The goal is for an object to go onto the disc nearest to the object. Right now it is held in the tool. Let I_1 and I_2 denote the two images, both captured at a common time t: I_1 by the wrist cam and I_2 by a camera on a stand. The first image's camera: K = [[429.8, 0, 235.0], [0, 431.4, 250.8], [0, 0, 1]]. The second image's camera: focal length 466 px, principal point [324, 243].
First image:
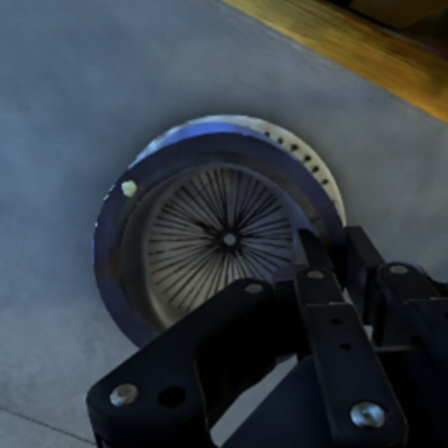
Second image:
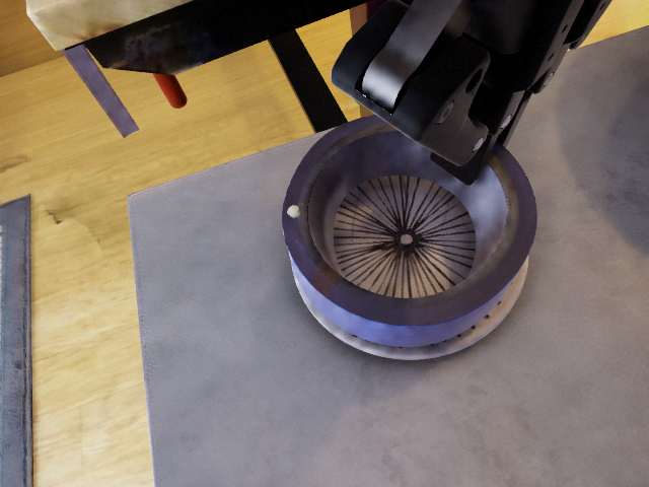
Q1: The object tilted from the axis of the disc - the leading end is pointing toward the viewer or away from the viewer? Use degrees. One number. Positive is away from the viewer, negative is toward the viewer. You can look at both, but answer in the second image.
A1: +2

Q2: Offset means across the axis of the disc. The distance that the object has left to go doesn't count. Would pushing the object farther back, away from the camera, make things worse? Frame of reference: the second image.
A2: No

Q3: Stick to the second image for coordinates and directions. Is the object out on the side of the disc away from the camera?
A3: No

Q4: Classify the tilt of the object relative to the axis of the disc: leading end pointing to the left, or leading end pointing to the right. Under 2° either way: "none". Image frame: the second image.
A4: none

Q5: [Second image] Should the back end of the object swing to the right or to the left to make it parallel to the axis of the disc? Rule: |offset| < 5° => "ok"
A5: ok
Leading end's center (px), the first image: [221, 243]
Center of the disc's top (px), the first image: [228, 238]
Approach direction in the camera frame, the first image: [0.00, -0.30, 0.95]
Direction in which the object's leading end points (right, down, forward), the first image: [0.02, -0.34, 0.94]
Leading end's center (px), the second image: [399, 233]
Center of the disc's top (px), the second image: [404, 239]
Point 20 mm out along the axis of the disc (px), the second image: [405, 215]
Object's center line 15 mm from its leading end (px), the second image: [399, 216]
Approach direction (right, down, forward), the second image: [0.14, 0.48, 0.86]
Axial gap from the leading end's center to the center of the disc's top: 8 mm
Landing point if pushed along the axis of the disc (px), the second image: [399, 243]
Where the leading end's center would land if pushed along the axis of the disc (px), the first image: [221, 237]

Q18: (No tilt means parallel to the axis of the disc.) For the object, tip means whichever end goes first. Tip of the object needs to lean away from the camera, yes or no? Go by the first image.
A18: Yes

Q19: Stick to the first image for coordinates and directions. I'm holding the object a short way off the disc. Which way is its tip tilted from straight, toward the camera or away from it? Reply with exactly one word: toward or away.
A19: toward
